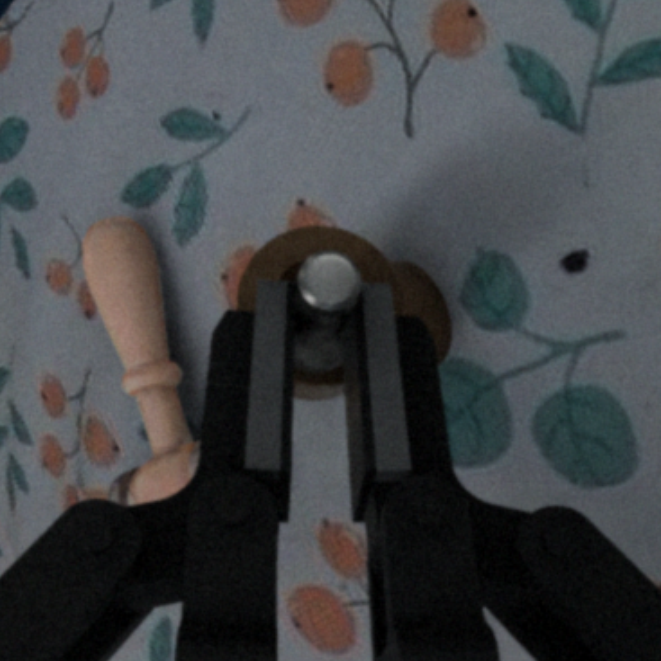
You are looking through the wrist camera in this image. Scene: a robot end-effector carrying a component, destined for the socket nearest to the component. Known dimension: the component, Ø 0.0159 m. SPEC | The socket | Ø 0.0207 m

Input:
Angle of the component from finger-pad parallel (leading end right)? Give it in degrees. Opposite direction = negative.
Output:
0

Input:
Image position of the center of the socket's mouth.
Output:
(321, 303)

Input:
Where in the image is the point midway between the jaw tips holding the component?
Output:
(321, 343)

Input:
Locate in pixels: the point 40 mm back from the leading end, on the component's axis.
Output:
(326, 293)

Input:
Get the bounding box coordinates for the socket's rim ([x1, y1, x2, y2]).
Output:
[272, 257, 369, 350]

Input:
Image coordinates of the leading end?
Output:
(314, 336)

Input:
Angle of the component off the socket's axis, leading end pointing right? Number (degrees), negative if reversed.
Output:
1

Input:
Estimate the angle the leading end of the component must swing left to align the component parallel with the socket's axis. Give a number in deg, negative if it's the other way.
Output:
1

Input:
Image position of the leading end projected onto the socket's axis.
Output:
(321, 301)

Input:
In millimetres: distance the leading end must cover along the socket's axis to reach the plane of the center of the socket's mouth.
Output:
Unclear when looking along the axis: roughly 0 to 13 mm. A side view would settle it.

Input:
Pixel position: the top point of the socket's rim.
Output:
(322, 257)

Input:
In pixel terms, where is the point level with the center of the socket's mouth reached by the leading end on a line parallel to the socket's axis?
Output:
(314, 337)

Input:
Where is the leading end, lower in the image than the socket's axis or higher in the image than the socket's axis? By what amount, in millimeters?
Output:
Lower, 7.6 mm

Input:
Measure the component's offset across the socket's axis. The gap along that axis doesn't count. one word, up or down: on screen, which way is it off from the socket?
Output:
down
